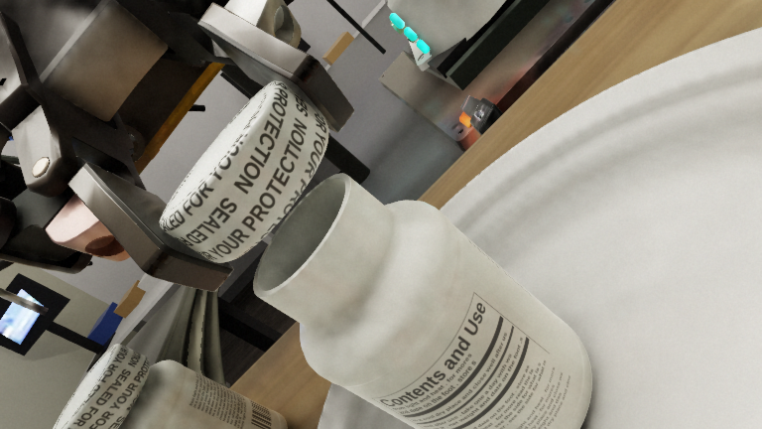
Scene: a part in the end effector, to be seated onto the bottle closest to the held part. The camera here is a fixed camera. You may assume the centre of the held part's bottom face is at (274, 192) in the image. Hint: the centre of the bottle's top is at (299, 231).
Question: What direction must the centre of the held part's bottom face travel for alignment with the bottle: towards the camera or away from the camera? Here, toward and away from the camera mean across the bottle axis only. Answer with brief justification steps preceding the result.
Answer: Leading end at (274, 192), bottle at (299, 231)
Gap along the axis ≈ 7.7 mm
Pushed straight on, it lands at (301, 212)
Its miss has a component of 10.3 px away from the camera
Scale that way ≈ 1.3 px/mm
Offset = 10.3 / 1.3 = 7.9 mm
Final answer: towards
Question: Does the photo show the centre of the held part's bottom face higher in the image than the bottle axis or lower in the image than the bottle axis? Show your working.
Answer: Leading end at (274, 192), bottle at (299, 231)
Gap along the axis ≈ 7.7 mm
Pushed straight on, it lands at (301, 212)
Its miss has a component of 16.4 px up in the image
Scale that way ≈ 4.51 px/mm
Offset = 16.4 / 4.51 = 3.6 mm
Final answer: higher
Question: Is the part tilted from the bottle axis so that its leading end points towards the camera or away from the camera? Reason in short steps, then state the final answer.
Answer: If it were straight, the part would be seen about 78° from end-on
It's seen about 76° from end-on
Its back end leans 78 - 76 = 2° towards the camera, so its leading end points away from the camera
Final answer: away
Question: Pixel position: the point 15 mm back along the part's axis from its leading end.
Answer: (217, 149)
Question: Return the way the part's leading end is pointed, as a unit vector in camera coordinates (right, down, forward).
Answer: [0.69, 0.58, 0.43]
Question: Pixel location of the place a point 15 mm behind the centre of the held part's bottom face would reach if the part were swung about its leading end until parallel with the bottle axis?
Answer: (217, 150)
